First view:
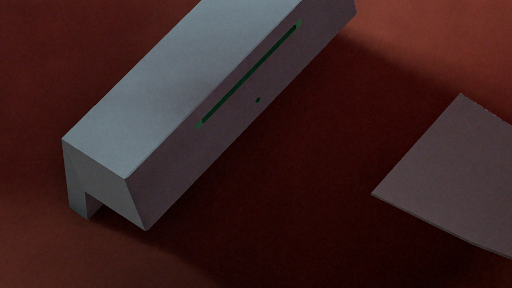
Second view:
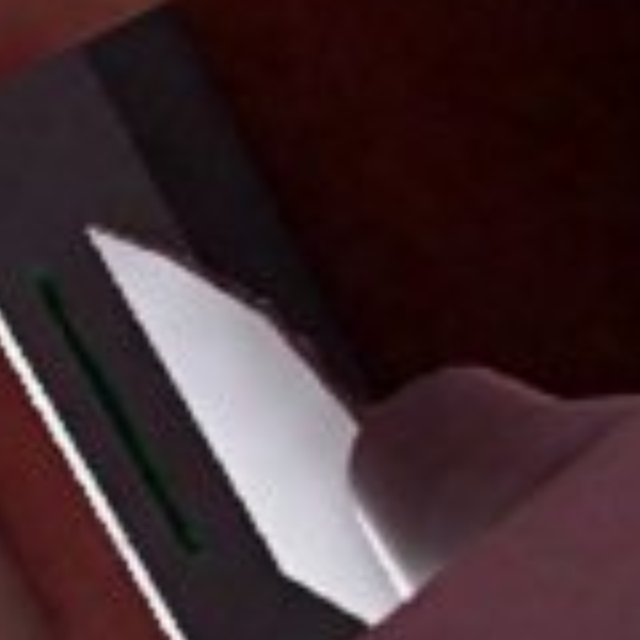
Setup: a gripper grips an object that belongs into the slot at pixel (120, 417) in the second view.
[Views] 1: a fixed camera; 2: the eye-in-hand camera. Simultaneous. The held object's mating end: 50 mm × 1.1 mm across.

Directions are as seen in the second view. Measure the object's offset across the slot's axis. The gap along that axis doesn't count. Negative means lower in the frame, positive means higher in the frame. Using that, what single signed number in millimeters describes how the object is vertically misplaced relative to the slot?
+10 mm
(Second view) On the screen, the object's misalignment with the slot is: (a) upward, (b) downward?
(a) upward
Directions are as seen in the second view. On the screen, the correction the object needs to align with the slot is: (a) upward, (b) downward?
(b) downward
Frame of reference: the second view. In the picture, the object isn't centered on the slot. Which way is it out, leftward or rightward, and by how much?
Leftward, 3 mm
